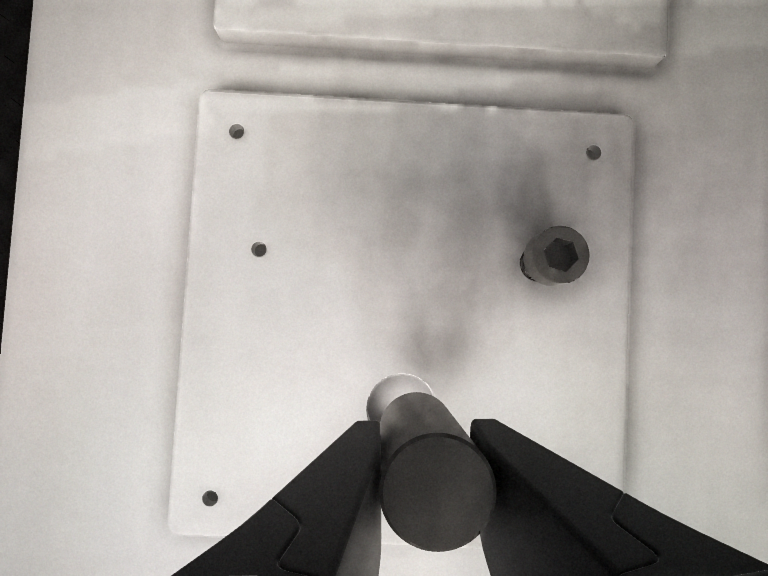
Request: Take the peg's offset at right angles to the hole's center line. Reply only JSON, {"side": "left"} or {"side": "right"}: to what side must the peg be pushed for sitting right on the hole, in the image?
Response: {"side": "left"}

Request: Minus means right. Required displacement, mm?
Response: 2 mm

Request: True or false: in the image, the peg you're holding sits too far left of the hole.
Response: False

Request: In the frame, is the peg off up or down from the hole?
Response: down

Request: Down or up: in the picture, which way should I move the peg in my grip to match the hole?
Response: up
